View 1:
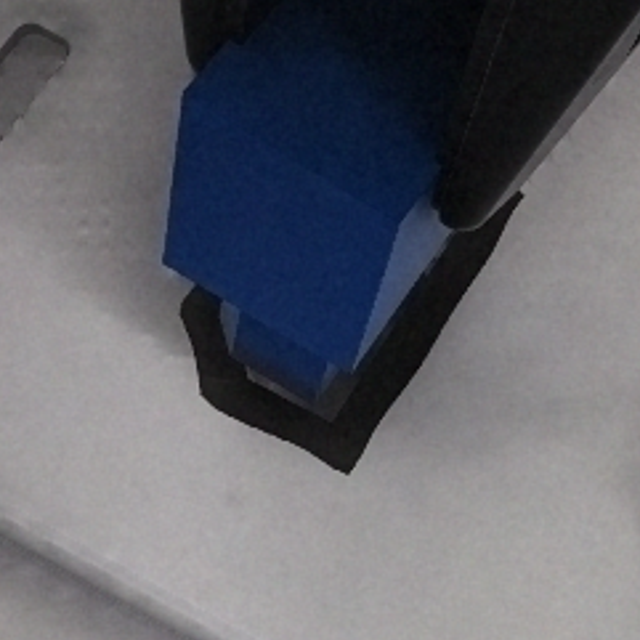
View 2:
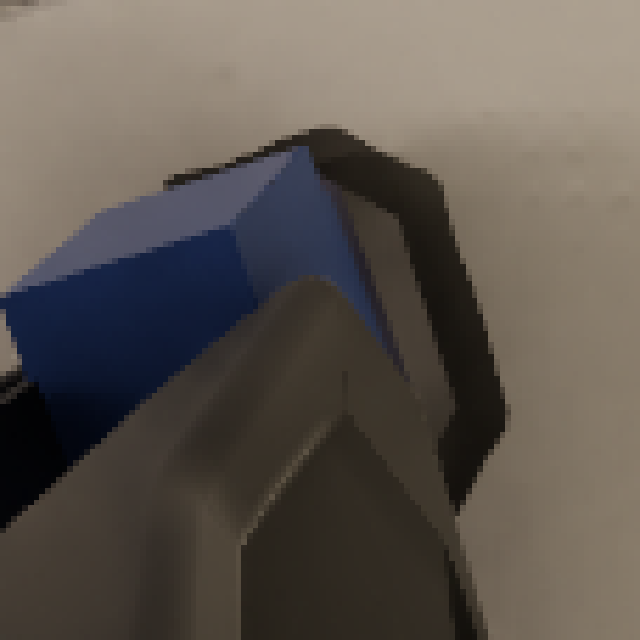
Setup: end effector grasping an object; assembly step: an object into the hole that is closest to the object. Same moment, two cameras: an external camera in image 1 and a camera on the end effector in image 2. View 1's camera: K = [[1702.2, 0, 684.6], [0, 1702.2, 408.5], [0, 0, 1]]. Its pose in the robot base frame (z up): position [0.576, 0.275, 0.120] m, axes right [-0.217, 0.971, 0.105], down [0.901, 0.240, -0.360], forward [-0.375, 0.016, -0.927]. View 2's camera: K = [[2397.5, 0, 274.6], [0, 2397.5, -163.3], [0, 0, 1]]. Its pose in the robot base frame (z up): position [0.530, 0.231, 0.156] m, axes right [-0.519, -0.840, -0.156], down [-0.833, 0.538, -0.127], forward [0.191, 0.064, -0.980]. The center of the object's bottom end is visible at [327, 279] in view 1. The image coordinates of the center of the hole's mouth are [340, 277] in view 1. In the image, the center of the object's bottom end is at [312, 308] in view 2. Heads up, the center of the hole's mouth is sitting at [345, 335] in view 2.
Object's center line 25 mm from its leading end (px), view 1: [397, 39]
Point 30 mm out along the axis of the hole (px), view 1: [291, 23]
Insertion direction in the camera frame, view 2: [0.16, 0.13, 0.98]
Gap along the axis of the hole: 4.3 mm
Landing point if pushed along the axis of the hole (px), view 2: [322, 303]
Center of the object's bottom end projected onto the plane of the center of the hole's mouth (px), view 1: [332, 307]
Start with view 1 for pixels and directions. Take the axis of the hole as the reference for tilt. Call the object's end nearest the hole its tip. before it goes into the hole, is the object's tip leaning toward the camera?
yes
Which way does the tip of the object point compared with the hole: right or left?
Left
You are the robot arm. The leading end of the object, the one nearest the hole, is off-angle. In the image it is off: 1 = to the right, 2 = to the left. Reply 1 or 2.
2
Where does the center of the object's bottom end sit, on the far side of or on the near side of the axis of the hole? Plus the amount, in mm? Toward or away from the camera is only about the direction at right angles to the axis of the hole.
Near side, 2.1 mm
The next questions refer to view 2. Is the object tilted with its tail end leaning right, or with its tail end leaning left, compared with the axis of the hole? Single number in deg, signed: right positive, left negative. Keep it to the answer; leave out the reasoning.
-5.1
